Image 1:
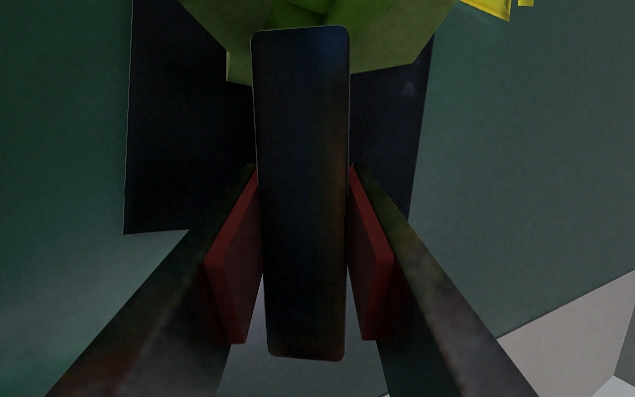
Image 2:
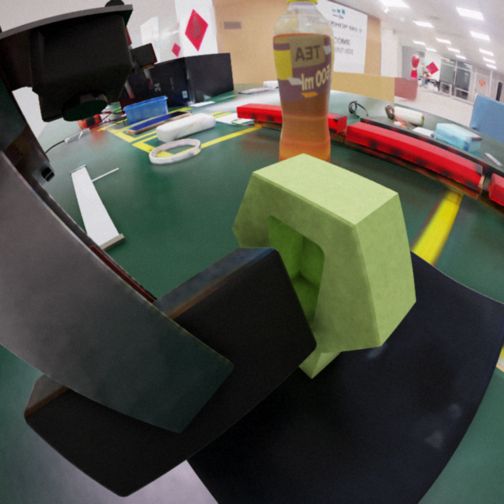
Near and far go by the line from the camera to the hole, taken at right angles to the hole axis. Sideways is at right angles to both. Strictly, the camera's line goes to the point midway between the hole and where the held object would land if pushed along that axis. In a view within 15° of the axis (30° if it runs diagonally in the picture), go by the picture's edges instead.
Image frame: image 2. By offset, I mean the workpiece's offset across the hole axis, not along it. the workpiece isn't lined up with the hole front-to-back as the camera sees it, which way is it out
back, away from the camera

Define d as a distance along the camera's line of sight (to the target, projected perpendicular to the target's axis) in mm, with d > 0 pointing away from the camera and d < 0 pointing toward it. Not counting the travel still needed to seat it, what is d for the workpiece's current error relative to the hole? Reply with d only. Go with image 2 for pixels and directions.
2.5

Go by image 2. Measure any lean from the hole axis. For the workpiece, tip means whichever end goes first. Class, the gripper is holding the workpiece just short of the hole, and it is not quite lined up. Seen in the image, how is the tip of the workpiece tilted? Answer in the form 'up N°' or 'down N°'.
up 3.8°

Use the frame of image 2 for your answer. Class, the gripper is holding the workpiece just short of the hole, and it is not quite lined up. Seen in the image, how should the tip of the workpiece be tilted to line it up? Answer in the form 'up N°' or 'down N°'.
down 3.8°

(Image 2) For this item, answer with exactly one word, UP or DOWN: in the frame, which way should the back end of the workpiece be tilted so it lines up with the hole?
UP

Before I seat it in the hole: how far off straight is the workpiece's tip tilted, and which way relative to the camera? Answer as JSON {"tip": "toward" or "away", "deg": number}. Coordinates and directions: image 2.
{"tip": "away", "deg": 3.5}

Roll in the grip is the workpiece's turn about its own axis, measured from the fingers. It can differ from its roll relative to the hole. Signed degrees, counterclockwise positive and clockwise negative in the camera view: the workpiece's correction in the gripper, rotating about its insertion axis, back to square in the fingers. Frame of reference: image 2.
-8.0°

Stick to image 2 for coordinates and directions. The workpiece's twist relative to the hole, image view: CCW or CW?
CCW

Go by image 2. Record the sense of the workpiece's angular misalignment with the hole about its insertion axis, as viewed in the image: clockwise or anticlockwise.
anticlockwise

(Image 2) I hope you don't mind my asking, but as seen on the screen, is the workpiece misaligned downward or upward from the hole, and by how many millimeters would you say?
Downward, 3.2 mm

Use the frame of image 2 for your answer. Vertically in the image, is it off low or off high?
Low

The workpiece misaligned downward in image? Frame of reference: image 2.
Yes
